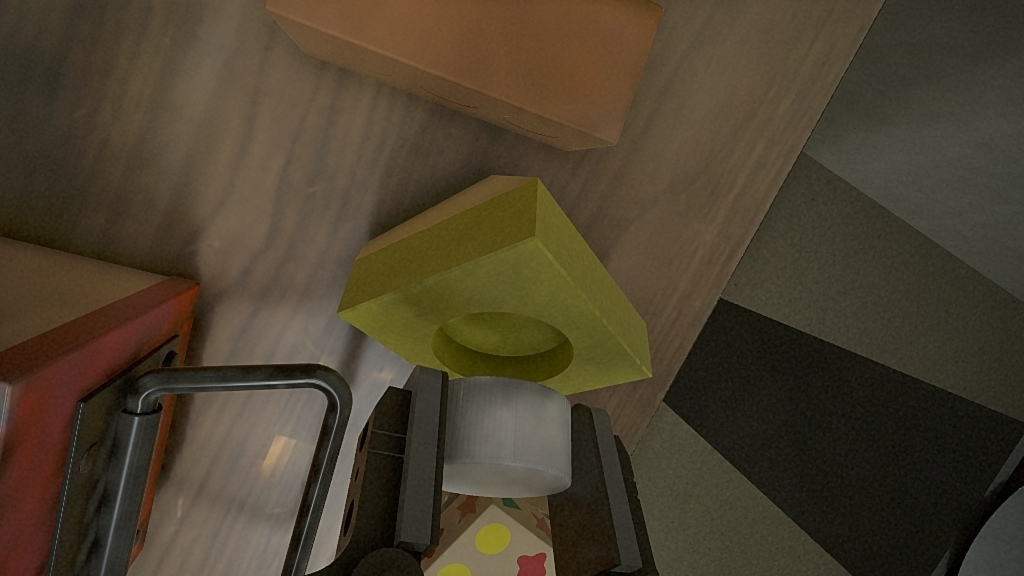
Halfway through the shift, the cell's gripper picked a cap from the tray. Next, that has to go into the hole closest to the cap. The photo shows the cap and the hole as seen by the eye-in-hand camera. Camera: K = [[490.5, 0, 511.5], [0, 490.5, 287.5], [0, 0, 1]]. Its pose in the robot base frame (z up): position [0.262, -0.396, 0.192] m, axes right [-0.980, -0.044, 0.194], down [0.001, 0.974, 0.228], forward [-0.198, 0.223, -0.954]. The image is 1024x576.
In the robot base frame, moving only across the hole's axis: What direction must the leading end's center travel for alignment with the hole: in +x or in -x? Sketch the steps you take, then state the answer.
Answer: Move right ≈ 0.1 mm, along [-0.98, 0.05, 0.21]
Move away from the camera ≈ 13.1 mm, along [-0.10, 0.77, -0.63]
x: 0.1 × -0.98 + 13.1 × -0.1 = -1.4 mm
=> -x

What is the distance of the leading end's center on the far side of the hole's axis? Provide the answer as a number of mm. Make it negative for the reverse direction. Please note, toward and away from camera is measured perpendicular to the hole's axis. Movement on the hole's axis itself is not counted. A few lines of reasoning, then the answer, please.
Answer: Leading end at [496, 405], hole at [502, 352]
Gap along the axis ≈ 22.6 mm
Pushed straight in, it lands at [503, 329]
Its miss has a component of 23.6 px toward the camera
Scale that way ≈ 1.81 px/mm
Offset = 23.6 / 1.81 = 13.0 mm
=> -13.0

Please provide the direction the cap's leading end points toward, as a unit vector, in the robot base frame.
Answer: [-0.16, -0.69, -0.70]

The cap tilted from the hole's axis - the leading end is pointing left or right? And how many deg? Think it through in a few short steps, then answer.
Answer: Leading end at [496, 405]
10 mm back along its center line: [494, 445]
If it were straight, that would be at [493, 444]
The difference has a component of 0.8 px right
At about 4.19 px/mm, that's 0.8 / 4.19 = 0.2 mm
Its rear end leans asin(0.2 / 10) = 1° that way, so its leading end points left
=> left, 1°

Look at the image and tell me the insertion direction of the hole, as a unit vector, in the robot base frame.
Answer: [-0.19, -0.64, -0.75]

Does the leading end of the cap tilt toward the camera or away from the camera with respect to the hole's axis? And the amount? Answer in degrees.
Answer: toward, 4°

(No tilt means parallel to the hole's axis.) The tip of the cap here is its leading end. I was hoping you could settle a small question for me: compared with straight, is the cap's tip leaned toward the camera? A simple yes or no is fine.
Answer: Yes
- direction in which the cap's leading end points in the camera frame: [0.05, -0.84, 0.55]
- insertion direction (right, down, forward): [0.07, -0.79, 0.61]
